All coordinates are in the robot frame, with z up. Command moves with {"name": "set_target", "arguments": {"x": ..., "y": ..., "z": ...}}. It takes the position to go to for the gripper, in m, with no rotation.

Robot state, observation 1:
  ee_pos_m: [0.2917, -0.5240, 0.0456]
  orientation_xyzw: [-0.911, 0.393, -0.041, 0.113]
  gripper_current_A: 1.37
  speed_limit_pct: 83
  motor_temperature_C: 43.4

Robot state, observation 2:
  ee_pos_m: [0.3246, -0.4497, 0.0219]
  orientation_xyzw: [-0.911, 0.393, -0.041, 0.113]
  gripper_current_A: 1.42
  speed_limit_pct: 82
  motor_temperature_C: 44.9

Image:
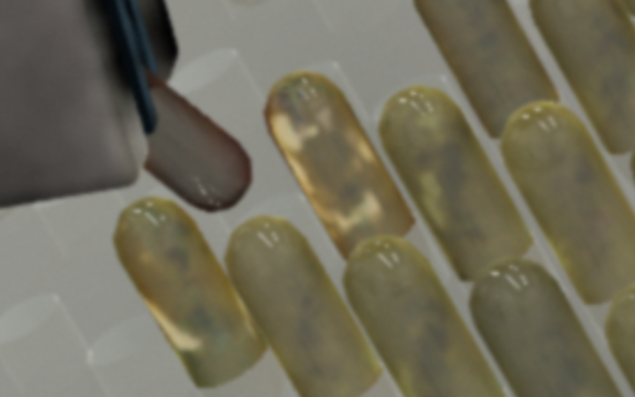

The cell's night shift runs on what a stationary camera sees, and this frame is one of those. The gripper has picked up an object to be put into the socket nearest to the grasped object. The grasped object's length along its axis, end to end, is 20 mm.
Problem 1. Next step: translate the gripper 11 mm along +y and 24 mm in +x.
{"name": "set_target", "arguments": {"x": 0.3486, "y": -0.4387, "z": 0.0219}}
